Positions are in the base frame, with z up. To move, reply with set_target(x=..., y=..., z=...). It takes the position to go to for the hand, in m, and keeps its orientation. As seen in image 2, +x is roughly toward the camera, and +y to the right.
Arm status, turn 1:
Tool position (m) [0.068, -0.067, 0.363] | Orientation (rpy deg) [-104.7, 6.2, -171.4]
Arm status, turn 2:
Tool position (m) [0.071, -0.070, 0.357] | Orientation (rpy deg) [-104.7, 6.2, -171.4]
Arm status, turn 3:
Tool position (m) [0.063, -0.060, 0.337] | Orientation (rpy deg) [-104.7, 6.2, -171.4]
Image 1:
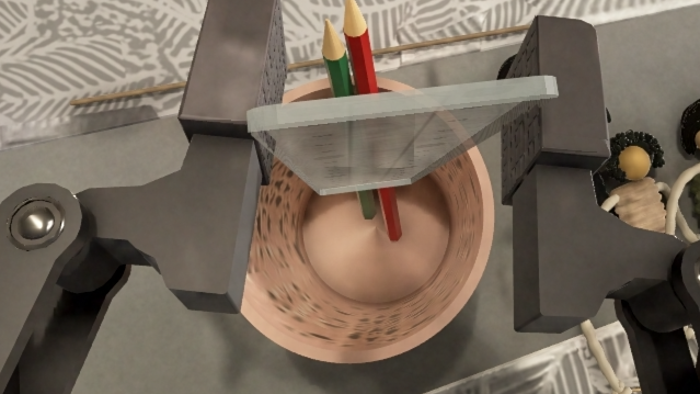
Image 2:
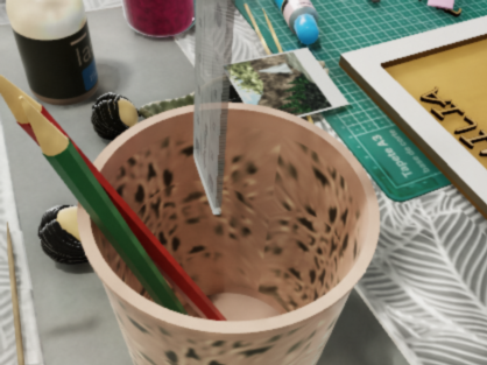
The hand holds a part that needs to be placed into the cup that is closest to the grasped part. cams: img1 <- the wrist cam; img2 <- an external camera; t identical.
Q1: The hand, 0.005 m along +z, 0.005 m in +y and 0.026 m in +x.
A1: set_target(x=0.089, y=-0.055, z=0.342)

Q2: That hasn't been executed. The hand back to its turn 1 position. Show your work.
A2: Now at [0.063, -0.060, 0.337]
Move by [0.005, -0.007, 0.026]
x: 0.063 + 0.005 = 0.068
y: -0.060 - 0.007 = -0.067
z: 0.337 + 0.026 = 0.363
Answer: set_target(x=0.068, y=-0.067, z=0.363)

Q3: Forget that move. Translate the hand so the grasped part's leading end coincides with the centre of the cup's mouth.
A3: set_target(x=0.066, y=-0.051, z=0.335)
